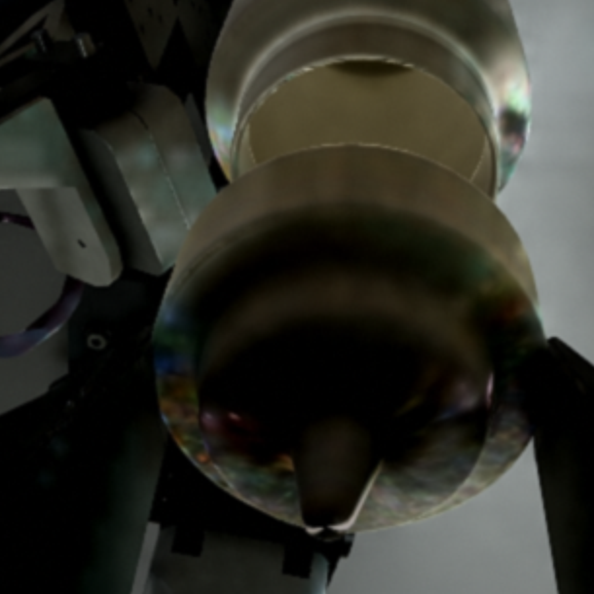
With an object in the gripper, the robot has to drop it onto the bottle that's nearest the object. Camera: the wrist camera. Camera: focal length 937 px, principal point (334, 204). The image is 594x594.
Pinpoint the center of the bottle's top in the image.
(363, 179)

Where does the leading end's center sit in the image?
(352, 306)

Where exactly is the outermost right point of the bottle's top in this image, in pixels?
(501, 186)

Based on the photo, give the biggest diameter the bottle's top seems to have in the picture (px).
272

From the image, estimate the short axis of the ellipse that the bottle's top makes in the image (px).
234

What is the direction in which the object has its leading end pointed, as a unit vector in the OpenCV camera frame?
[0.05, -0.46, 0.89]

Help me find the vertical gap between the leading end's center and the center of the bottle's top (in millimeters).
35

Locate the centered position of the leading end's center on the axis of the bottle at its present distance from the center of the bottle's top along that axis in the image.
(358, 290)

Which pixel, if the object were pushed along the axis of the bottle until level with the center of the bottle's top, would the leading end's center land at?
(359, 194)

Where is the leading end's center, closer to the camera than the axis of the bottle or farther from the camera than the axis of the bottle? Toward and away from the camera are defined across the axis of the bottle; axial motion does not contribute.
farther

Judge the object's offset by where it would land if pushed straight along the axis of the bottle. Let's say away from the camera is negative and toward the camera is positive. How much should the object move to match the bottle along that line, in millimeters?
+3 mm

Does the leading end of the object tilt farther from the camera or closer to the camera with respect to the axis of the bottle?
farther

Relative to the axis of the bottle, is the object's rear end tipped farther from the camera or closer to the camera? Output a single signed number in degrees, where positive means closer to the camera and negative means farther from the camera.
5
